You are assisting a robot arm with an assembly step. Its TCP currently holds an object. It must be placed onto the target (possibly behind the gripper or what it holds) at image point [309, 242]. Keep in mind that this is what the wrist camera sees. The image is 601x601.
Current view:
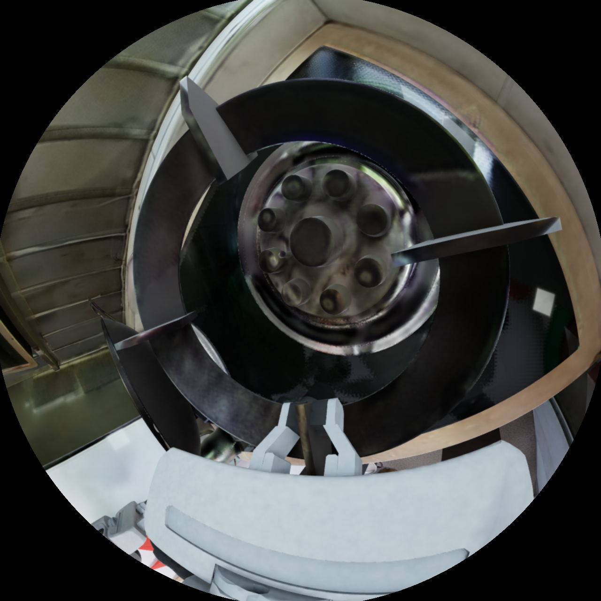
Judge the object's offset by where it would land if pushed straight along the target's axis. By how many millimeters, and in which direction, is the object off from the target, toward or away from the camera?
2.3 mm toward the camera

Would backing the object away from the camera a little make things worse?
No

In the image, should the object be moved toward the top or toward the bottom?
Top

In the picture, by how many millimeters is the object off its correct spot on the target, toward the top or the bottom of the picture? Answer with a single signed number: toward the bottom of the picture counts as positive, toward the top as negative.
+26.2 mm

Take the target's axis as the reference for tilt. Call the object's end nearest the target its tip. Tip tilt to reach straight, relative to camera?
16° toward the camera.
